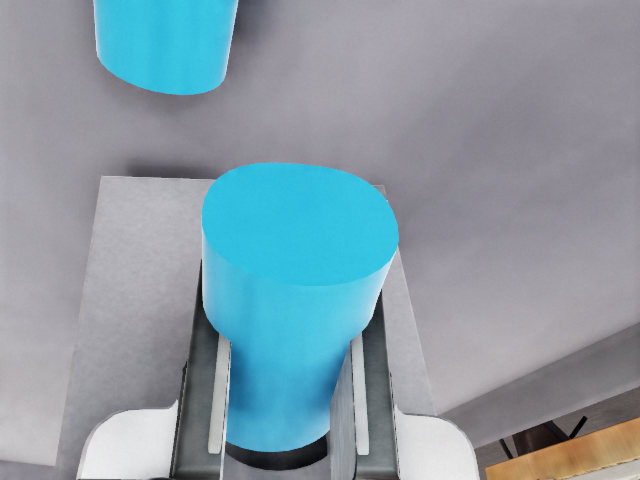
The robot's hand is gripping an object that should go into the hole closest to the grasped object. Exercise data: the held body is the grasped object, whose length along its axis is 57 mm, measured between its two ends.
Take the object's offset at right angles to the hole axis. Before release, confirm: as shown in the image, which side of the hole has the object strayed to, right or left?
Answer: Left
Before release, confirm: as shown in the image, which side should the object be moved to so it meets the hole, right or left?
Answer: Right
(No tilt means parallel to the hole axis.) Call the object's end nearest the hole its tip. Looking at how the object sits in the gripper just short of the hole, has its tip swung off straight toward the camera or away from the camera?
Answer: Its tip has swung 4° toward the camera.
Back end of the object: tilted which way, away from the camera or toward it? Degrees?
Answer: Away from the camera, 4°
